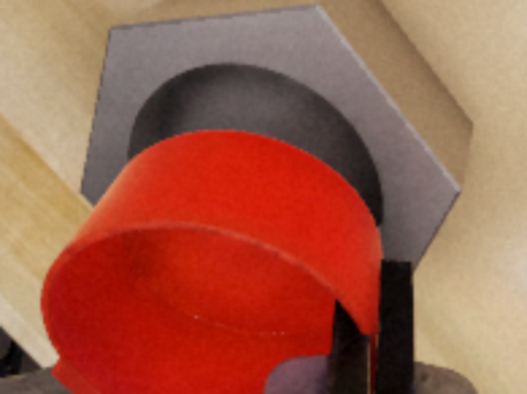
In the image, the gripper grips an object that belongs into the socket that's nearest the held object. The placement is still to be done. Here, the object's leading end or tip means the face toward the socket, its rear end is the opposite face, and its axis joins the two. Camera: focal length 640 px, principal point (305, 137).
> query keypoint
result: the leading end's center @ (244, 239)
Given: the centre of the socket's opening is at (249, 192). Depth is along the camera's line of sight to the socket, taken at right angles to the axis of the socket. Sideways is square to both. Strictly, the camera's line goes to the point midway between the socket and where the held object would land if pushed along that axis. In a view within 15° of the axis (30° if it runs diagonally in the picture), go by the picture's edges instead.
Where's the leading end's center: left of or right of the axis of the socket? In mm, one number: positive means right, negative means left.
6.2
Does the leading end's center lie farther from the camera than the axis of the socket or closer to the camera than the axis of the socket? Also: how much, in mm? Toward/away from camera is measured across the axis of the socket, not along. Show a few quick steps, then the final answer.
Leading end at (244, 239), socket at (249, 192)
Gap along the axis ≈ 11.0 mm
Pushed straight in, it lands at (260, 217)
Its miss has a component of 13.9 px farther from the camera
Scale that way ≈ 2.92 px/mm
Offset = 13.9 / 2.92 = 4.8 mm
Answer: Farther, 4.8 mm
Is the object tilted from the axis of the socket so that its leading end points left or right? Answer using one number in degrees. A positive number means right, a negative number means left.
-11
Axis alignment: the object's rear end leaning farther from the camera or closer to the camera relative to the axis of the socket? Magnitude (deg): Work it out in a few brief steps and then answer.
Leading end at (244, 239)
30 mm back along its center line: (212, 334)
If it were straight, that would be at (192, 318)
The difference has a component of 4.2 px farther from the camera
At about 3.13 px/mm, that's 4.2 / 3.13 = 1.3 mm
Its rear end leans asin(1.3 / 30) = 2° that way, so its leading end points closer to the camera
Answer: Farther, 2°
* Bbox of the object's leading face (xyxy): [114, 126, 380, 329]
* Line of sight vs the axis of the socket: 38°
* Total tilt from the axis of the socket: 11°
